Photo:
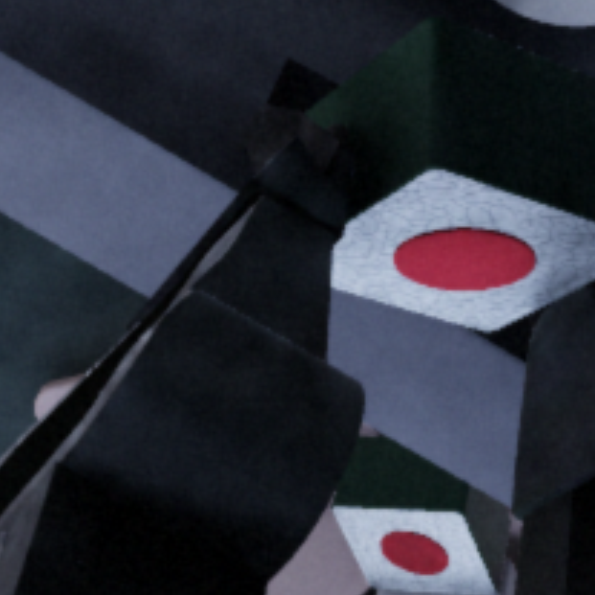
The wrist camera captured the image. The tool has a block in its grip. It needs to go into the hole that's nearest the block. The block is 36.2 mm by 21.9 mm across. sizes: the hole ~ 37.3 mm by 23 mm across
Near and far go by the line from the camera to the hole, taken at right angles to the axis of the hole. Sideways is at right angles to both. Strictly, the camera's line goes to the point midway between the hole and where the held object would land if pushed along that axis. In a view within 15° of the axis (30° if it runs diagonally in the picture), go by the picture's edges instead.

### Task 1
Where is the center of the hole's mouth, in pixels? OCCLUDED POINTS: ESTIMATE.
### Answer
(367, 164)
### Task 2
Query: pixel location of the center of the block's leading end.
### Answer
(386, 231)
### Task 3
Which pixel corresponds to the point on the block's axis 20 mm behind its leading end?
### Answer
(470, 178)
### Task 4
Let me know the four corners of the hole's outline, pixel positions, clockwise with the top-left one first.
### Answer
(288, 54), (480, 170), (452, 281), (242, 156)
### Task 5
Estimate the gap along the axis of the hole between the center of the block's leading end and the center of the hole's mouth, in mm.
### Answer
11
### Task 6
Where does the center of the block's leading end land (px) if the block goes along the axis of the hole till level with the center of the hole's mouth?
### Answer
(351, 268)
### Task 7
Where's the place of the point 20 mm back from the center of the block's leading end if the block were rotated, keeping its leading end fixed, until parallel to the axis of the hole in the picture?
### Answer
(457, 156)
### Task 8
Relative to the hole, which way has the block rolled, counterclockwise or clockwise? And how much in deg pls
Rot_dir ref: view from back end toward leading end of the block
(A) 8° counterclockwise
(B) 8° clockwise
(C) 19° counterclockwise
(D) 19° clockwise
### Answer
C
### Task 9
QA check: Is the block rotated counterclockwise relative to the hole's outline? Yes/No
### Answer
Yes
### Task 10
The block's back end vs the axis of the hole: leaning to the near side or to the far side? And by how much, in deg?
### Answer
3° to the near side
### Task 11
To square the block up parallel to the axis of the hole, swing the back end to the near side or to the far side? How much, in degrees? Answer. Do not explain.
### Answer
3° to the far side
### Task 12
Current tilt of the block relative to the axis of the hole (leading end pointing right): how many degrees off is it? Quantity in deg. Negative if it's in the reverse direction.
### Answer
-9
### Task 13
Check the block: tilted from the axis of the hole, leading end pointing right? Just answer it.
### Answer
No
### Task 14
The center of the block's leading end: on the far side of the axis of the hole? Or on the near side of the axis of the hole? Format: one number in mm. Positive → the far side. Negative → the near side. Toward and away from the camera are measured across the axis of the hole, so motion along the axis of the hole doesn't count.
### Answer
-17
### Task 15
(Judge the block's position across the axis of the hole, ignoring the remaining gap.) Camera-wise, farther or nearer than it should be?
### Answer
Nearer
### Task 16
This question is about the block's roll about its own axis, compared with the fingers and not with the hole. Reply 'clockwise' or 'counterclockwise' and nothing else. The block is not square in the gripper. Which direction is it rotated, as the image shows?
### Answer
counterclockwise
